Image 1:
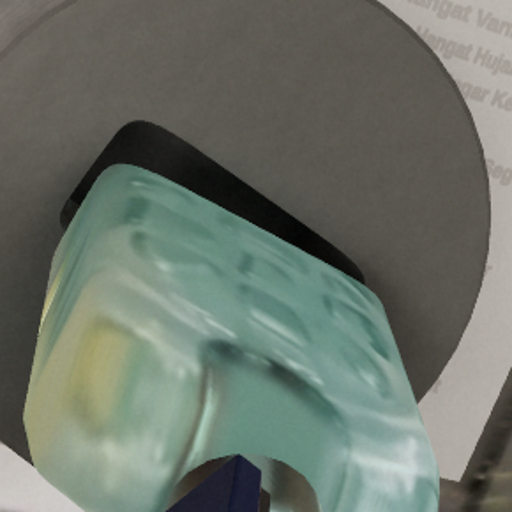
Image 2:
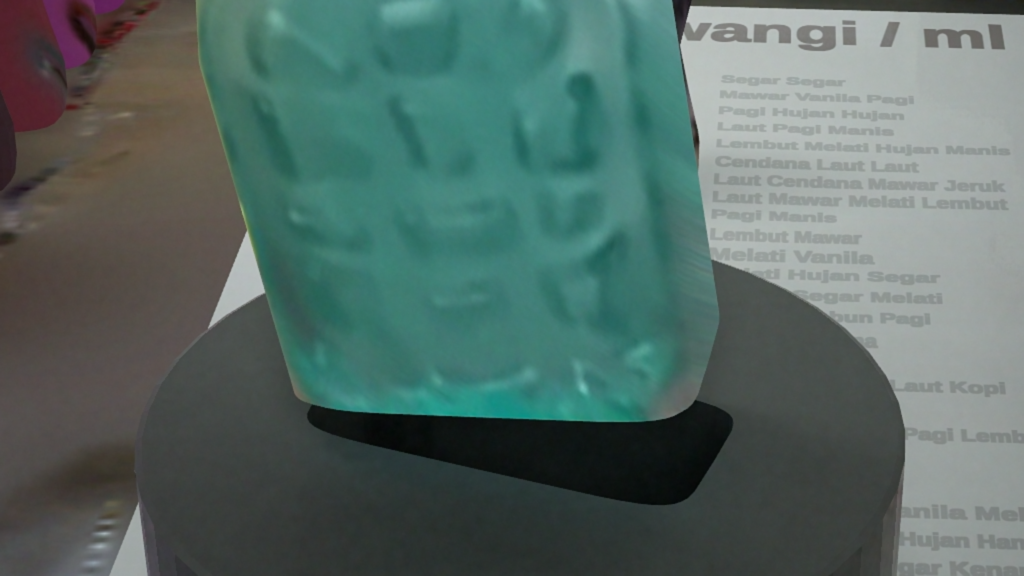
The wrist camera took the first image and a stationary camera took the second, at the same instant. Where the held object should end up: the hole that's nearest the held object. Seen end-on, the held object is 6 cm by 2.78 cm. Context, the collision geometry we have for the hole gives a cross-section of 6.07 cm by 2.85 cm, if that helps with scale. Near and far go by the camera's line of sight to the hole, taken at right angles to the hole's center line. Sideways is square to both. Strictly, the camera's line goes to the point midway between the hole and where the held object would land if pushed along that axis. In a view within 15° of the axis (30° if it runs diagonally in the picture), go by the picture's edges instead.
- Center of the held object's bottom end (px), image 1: (219, 284)
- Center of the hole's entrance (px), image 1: (217, 253)
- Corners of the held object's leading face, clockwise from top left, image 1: (114, 147), (393, 297), (316, 408), (42, 270)
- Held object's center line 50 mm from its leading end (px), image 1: (232, 419)
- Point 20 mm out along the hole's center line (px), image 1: (240, 289)
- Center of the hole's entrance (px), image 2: (519, 418)
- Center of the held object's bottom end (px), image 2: (507, 361)
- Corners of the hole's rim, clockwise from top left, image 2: (376, 331), (745, 409), (680, 515), (291, 426)
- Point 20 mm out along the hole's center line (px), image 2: (516, 301)
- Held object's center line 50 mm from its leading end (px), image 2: (443, 69)
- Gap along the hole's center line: 11.5 mm
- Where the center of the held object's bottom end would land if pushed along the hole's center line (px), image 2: (509, 427)
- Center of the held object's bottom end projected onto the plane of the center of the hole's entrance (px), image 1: (207, 263)
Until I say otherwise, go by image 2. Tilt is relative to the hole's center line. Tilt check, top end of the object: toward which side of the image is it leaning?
Left
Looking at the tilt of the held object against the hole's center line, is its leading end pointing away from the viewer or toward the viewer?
Away
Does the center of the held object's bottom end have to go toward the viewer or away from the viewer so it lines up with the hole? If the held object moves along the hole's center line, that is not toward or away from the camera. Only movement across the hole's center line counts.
Away
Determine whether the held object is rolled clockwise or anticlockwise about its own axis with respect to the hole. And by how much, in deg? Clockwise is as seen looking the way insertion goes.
Anticlockwise, 8°
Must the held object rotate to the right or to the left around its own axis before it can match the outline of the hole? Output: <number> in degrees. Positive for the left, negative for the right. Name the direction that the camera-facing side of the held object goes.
8
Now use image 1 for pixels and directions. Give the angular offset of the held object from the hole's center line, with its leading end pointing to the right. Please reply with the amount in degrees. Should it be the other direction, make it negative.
10
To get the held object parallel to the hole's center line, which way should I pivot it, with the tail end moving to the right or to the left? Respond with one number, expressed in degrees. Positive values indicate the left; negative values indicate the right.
-10
